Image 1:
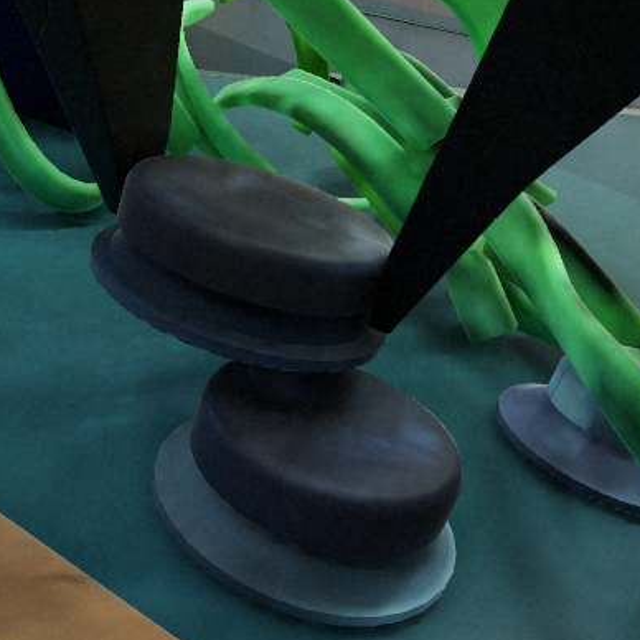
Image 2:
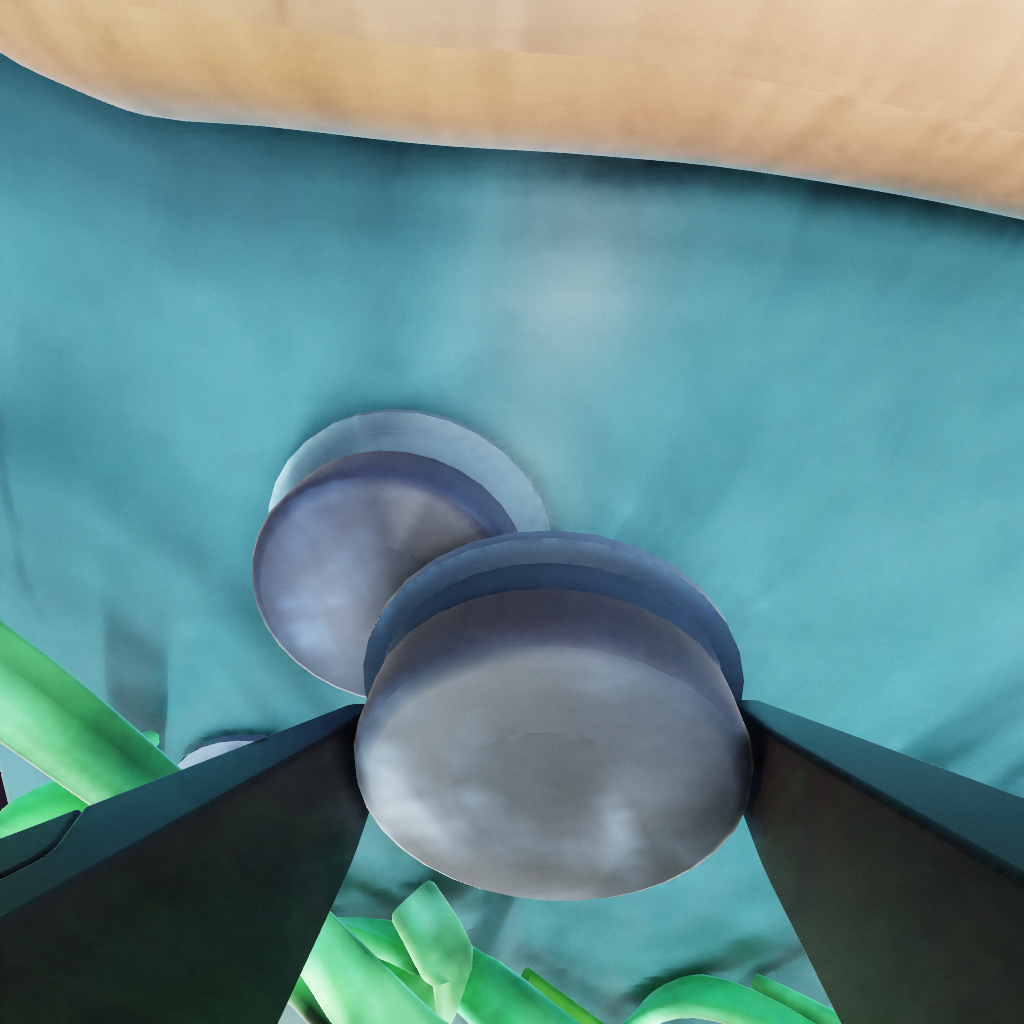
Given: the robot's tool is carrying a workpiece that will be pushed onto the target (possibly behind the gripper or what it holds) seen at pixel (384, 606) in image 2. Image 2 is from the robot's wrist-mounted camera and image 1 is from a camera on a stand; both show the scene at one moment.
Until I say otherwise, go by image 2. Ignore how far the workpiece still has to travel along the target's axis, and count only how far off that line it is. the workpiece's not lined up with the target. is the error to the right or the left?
to the right
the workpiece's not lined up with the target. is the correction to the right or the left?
to the left
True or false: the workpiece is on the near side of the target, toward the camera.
False
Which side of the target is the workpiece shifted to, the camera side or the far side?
The far side, 2.0 mm.
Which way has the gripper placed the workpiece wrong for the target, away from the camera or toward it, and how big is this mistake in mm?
Away from the camera, 2.0 mm.
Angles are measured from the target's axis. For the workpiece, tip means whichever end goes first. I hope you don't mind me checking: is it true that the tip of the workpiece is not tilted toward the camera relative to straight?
No
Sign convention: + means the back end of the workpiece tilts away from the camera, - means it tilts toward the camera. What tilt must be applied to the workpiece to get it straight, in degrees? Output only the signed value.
-2
